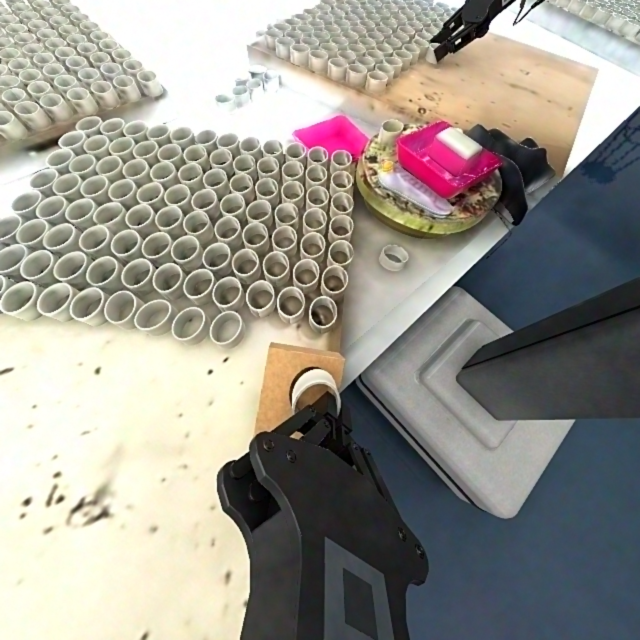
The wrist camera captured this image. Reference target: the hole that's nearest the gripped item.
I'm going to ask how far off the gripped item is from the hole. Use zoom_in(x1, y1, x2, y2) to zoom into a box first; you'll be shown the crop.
zoom_in(260, 320, 380, 440)
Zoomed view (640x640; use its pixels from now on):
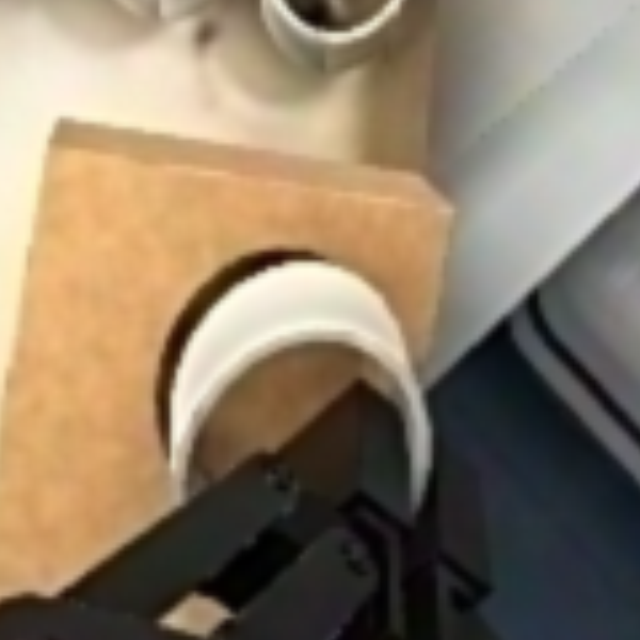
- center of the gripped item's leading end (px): [288, 393]
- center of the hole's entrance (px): [267, 380]
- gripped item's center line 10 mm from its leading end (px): [295, 436]
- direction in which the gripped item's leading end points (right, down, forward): [-0.10, -0.20, 0.97]
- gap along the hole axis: 12 mm
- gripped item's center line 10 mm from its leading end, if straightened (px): [298, 424]
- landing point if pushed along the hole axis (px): [278, 360]
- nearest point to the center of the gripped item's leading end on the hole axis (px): [277, 415]
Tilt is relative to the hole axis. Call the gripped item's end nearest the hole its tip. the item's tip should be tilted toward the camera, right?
no
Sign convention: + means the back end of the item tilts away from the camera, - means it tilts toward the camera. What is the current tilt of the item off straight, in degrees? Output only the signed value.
+8
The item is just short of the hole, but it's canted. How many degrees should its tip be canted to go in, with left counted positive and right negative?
+4°
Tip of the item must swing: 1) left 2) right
1
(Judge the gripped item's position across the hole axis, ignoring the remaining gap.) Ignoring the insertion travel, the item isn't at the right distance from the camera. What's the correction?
Move it farther from the camera.
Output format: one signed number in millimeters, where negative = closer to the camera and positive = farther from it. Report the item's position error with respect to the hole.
-2
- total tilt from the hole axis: 9 deg
